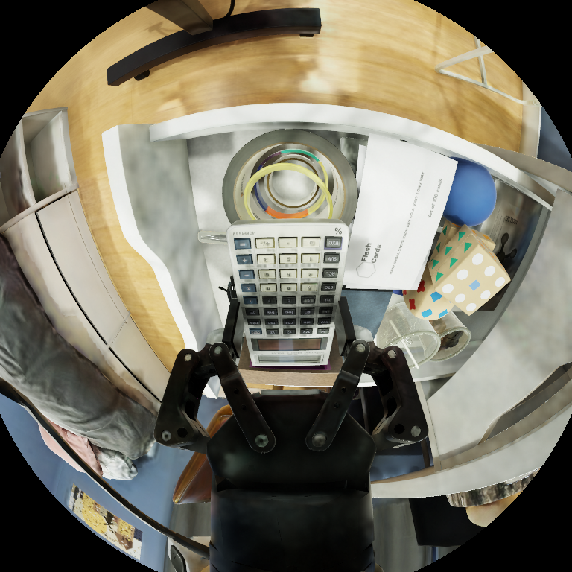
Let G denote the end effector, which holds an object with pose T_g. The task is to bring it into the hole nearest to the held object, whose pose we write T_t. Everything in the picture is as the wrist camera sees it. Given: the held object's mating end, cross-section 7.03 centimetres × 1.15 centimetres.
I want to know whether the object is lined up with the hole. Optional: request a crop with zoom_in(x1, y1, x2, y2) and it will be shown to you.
zoom_in(190, 220, 400, 430)
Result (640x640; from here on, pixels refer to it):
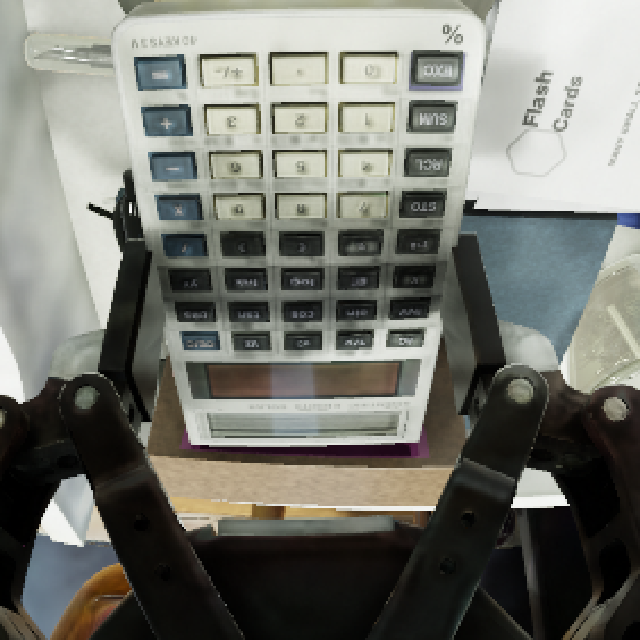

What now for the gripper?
Turn the object 3 degrees clockwise, as seen from its tail end. Then push it straight in.

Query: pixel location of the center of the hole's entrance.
(305, 438)

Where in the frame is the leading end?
(304, 431)

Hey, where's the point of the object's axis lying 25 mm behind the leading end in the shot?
(303, 382)

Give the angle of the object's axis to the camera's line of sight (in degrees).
34

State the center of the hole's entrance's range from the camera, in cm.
21.1 cm

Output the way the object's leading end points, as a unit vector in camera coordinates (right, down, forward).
[0.02, 0.81, 0.58]

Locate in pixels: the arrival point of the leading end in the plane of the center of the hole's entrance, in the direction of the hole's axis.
(304, 437)
